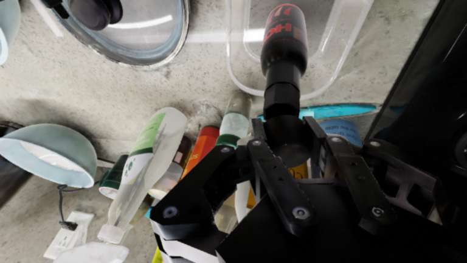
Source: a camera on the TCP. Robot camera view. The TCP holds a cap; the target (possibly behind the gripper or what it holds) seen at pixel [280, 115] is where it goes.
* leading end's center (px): (281, 130)
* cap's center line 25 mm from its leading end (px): (286, 157)
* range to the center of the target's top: 17.3 cm
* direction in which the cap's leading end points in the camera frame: [-0.02, -0.77, 0.64]
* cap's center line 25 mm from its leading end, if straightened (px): (279, 156)
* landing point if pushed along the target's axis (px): (281, 121)

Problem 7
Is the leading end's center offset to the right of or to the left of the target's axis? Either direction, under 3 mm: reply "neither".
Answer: neither

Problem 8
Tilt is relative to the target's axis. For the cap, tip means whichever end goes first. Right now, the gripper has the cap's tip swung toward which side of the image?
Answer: Left

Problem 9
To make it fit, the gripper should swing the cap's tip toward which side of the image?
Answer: Right

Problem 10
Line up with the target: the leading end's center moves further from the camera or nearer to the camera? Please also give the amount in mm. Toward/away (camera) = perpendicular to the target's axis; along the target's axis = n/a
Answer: nearer, 7 mm

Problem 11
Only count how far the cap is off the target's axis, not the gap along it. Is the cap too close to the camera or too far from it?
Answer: Too far
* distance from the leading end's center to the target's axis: 7 mm
